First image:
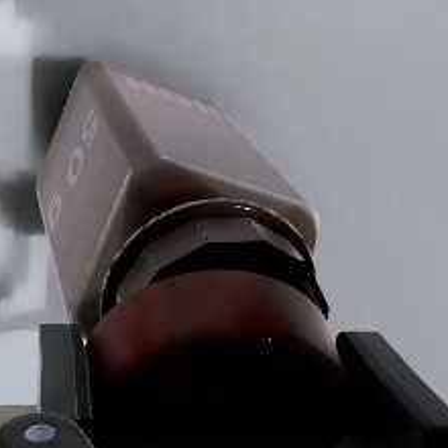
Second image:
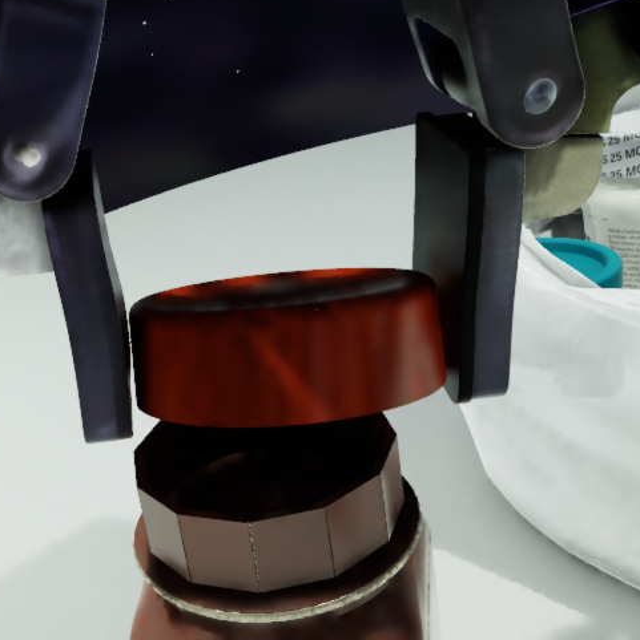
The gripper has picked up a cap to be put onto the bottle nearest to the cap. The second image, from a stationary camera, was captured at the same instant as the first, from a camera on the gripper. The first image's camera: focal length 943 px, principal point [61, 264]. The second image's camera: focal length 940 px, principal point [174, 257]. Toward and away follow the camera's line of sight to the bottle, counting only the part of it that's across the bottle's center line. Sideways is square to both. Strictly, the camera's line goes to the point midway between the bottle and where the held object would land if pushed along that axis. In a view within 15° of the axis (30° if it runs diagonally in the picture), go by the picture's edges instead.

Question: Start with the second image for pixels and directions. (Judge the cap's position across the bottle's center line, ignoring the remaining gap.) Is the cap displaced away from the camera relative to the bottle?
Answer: Yes

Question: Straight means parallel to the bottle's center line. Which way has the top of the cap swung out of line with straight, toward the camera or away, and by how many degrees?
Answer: Away from the camera, 13.0°

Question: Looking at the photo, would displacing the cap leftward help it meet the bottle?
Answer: Yes

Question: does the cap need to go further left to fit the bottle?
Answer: yes

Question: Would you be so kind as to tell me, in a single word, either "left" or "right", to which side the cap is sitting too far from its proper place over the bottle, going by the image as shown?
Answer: right

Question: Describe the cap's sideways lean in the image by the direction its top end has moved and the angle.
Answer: Right, 3.9°

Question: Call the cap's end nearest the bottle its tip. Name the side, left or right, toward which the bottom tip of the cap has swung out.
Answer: left

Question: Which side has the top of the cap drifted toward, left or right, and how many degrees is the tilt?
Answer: Right, 3.9°
